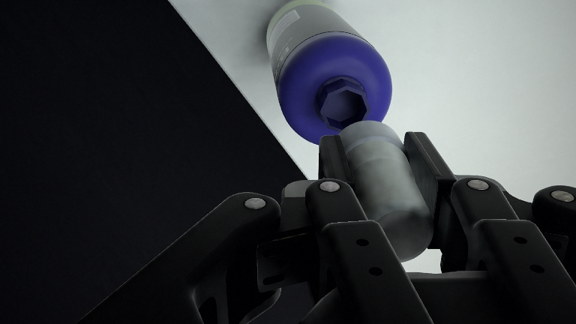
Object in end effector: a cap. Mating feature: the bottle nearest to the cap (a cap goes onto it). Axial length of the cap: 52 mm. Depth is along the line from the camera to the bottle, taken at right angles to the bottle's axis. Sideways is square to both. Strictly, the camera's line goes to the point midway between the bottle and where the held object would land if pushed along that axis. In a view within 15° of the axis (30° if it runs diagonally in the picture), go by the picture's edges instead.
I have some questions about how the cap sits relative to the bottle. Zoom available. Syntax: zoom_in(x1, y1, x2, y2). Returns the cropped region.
zoom_in(260, 30, 500, 270)
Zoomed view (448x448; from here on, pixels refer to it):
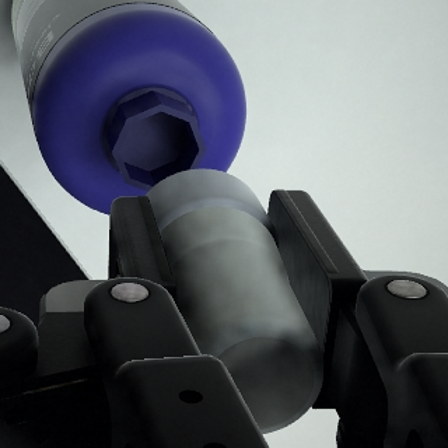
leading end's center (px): (196, 231)
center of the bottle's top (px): (159, 149)
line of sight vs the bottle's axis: 21.4°
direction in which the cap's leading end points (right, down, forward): [-0.03, -0.42, 0.91]
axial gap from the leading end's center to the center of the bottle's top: 30 mm
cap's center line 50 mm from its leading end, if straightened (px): (274, 374)
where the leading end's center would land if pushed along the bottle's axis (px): (166, 176)
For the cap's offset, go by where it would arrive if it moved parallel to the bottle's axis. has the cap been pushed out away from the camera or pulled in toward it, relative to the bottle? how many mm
pushed out away from the camera, 6 mm
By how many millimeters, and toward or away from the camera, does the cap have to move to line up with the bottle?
6 mm toward the camera.
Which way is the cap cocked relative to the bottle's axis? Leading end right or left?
right
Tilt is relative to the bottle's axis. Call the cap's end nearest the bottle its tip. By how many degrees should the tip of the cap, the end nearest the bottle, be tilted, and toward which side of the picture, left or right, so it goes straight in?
2.8° to the left
